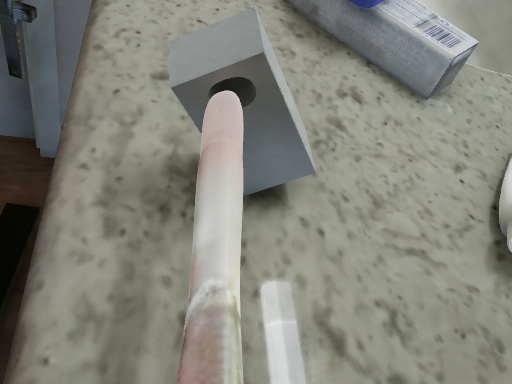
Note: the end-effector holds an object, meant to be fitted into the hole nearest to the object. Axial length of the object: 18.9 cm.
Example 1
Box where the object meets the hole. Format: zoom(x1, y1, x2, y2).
zoom(150, 60, 310, 220)
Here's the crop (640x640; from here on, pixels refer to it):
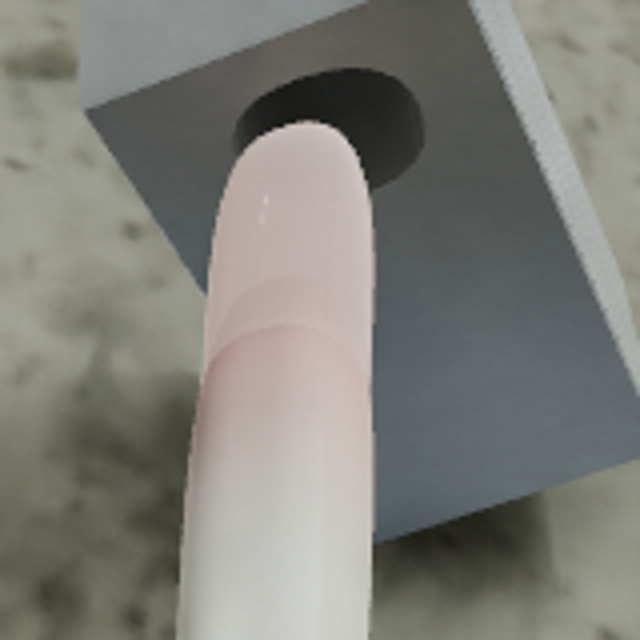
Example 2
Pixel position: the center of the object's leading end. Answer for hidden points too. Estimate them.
[298, 147]
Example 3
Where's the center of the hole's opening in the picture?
[329, 138]
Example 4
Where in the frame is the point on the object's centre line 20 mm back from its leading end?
[289, 313]
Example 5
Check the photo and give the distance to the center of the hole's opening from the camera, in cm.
15.3 cm
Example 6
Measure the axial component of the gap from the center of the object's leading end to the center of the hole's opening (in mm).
0.7
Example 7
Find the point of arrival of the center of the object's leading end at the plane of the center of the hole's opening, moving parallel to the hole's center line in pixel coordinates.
[298, 142]
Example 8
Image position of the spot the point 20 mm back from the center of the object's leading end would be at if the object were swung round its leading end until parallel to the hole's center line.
[317, 328]
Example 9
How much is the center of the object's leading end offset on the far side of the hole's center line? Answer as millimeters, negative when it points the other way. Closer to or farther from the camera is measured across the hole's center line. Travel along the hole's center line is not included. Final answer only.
0.0
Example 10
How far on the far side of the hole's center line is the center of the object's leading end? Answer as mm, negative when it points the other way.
0.0
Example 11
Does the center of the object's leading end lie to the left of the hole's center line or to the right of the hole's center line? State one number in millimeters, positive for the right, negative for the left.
-2.5
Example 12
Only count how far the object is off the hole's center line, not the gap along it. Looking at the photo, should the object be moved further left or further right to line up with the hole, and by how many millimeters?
Further right, 2.5 mm
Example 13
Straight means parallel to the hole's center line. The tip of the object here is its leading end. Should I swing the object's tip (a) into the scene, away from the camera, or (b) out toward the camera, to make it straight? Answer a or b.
b
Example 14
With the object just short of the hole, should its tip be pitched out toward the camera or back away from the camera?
Out toward the camera
